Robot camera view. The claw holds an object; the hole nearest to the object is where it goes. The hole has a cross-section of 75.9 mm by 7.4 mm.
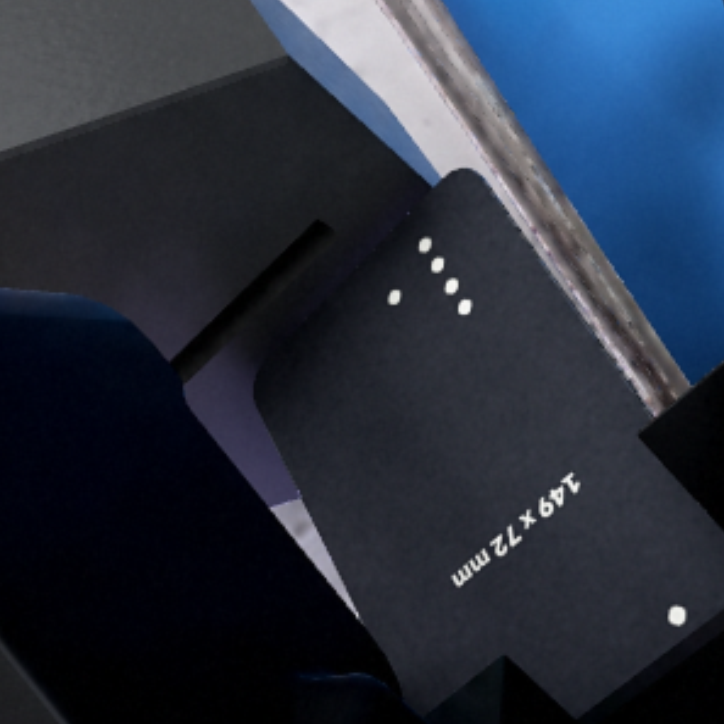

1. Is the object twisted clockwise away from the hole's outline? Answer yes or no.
No
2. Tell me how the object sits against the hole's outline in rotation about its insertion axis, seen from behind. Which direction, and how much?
Counterclockwise, 6 degrees
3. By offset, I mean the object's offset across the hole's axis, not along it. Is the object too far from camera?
No
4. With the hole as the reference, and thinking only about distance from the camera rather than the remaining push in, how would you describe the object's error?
Closer to the camera than the target
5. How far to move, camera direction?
1 mm away from the camera.
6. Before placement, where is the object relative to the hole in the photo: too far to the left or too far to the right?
It's too far to the right.
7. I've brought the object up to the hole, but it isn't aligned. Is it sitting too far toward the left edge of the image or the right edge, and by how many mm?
The right edge, 35 mm
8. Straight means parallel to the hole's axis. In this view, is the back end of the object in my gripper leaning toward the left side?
Yes
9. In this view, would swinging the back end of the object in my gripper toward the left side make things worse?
Yes
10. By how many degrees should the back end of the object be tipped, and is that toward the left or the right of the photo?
2°, toward the right.
